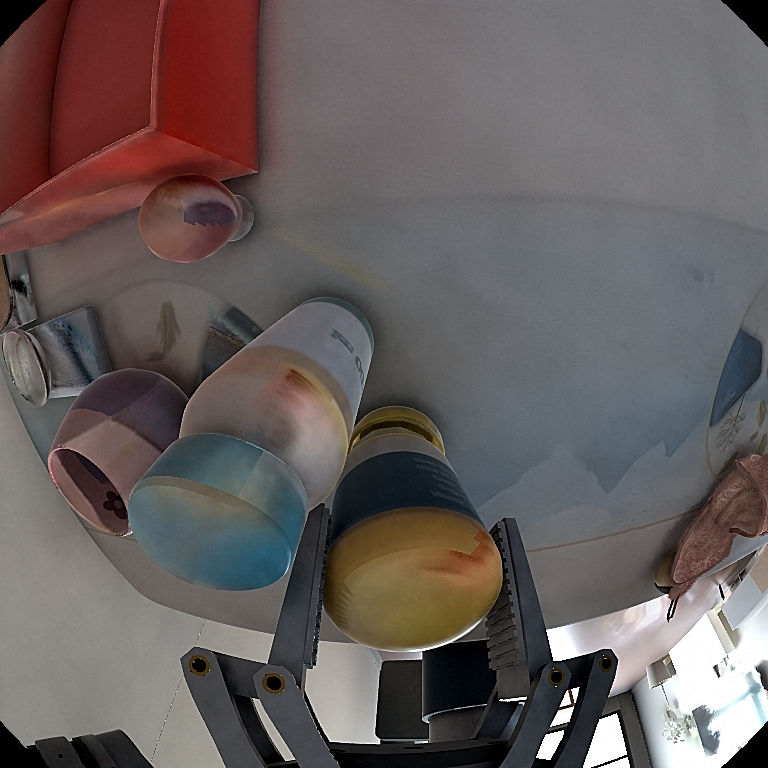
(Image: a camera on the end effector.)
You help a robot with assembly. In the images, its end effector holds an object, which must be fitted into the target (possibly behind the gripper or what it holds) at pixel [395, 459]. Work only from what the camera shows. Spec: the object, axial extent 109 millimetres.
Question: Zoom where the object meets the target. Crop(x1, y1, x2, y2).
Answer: crop(200, 310, 550, 660)
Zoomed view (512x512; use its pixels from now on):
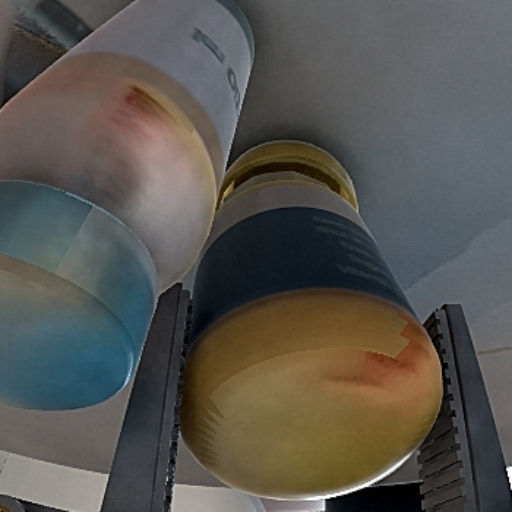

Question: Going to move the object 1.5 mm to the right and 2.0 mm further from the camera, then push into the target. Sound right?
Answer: Not yet. Swing the object's rear end 6° to the left and 13° further from the camera, pivoting on its leading end. Then make that move, and slide it straight in.

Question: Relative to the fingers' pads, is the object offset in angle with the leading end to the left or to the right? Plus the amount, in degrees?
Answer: 0°
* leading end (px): [280, 234]
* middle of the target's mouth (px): [285, 219]
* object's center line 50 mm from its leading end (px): [292, 303]
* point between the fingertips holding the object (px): [309, 311]
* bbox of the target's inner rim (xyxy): [219, 162, 352, 268]
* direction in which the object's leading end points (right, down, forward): [-0.05, -0.20, 0.98]
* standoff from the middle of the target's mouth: 12.9 mm
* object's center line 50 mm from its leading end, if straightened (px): [274, 328]
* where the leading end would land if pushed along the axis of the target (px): [281, 215]
